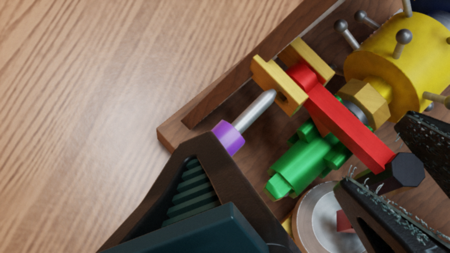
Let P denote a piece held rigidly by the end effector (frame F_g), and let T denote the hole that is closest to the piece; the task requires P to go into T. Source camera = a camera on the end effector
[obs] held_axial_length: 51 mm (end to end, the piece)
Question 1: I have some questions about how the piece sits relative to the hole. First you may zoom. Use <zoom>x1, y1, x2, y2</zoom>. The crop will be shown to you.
<zoom>220, 50, 320, 150</zoom>
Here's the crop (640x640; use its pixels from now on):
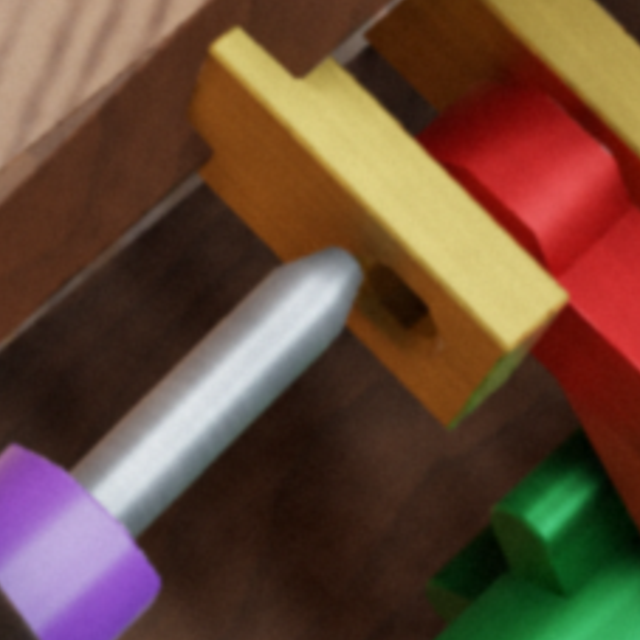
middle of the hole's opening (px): (394, 308)
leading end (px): (348, 260)
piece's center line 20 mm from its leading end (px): (139, 468)
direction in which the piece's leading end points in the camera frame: [0.69, -0.69, 0.22]
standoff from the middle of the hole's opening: 1 mm
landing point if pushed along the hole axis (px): (363, 247)

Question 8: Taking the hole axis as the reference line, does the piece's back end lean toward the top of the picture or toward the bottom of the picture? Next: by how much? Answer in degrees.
4 degrees down

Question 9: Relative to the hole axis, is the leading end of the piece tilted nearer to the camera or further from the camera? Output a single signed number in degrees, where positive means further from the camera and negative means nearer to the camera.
-4

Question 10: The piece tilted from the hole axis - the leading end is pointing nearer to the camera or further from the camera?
nearer

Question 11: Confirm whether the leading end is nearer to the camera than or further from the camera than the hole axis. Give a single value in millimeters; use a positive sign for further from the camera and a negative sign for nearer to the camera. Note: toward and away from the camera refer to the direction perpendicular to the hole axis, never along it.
-3

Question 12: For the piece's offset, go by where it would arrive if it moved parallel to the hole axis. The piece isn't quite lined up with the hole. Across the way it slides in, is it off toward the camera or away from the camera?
toward

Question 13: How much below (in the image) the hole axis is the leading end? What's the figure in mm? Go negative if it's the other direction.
-4

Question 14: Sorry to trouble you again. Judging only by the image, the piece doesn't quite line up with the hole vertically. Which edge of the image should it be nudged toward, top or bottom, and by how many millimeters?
Bottom, 4 mm
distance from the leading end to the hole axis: 5 mm
